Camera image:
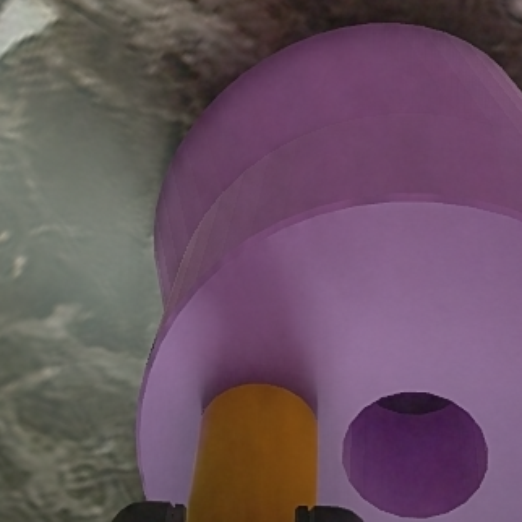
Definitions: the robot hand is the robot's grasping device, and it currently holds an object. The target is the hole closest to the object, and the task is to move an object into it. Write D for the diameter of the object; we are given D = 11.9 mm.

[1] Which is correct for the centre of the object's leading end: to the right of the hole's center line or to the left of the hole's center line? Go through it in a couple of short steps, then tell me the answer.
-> Leading end at (259, 423), hole at (414, 455)
Gap along the axis ≈ 0.7 mm
Pushed straight in, it lands at (260, 418)
Its miss has a component of 156.7 px to the left
Scale that way ≈ 9.85 px/mm
Offset = 156.7 / 9.85 = 15.9 mm
=> left
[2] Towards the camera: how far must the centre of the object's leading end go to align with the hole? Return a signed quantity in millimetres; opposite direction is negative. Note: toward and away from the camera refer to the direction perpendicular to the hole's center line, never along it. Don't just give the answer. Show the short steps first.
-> Leading end at (259, 423), hole at (414, 455)
Gap along the axis ≈ 0.7 mm
Pushed straight in, it lands at (260, 418)
Its miss has a component of 23.3 px nearer to the camera
Scale that way ≈ 8.54 px/mm
Offset = 23.3 / 8.54 = 2.7 mm
=> -2.7
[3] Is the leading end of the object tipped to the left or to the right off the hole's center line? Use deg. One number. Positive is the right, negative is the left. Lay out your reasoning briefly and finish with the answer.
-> Leading end at (259, 423)
10 mm back along its center line: (253, 503)
If it were straight, that would be at (247, 494)
The difference has a component of 5.7 px to the right
At about 10.74 px/mm, that's 5.7 / 10.74 = 0.5 mm
Its rear end leans asin(0.5 / 10) = 3° that way, so its leading end points to the left
=> -3
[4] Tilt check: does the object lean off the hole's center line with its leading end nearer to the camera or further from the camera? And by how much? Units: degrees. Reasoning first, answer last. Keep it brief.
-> Leading end at (259, 423)
10 mm back along its center line: (253, 503)
If it were straight, that would be at (247, 494)
The difference has a component of 8.8 px further from the camera
At about 9.2 px/mm, that's 8.8 / 9.2 = 1.0 mm
Its rear end leans asin(1.0 / 10) = 6° that way, so its leading end points nearer to the camera
=> 6 deg nearer
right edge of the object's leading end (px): (318, 425)
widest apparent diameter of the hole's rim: 146 px
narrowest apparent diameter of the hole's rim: 125 px
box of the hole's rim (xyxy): [342, 391, 488, 518]
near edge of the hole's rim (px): (420, 391)
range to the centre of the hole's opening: 13.2 cm
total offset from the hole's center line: 16.1 mm
